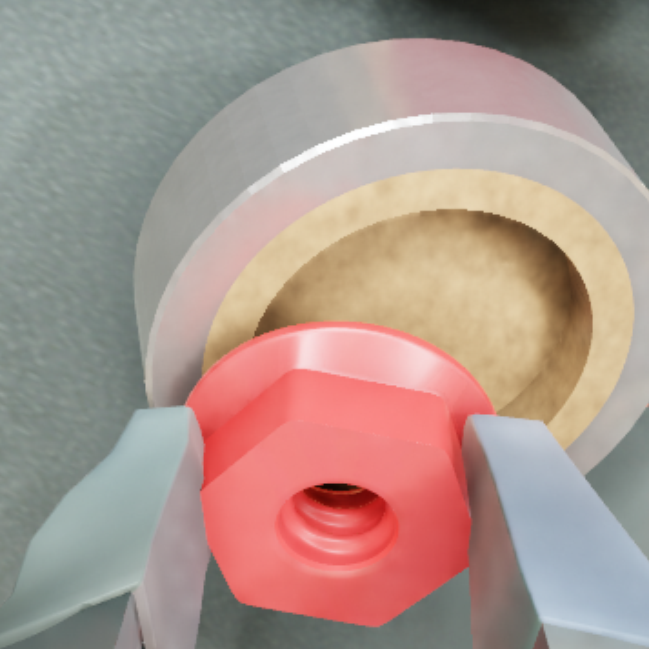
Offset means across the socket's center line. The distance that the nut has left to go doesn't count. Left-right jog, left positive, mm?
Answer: -12 mm
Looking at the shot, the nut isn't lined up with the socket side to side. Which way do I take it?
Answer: Right
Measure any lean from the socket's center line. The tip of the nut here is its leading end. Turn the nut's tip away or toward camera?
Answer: toward
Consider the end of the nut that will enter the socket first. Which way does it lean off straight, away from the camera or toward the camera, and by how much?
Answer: Away from the camera, 4°
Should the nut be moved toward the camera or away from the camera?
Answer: toward the camera
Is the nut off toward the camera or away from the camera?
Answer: away from the camera
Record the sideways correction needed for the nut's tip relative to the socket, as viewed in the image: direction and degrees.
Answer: Left, 12°
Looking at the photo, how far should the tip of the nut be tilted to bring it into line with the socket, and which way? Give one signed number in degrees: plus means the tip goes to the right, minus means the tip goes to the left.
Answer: -12°
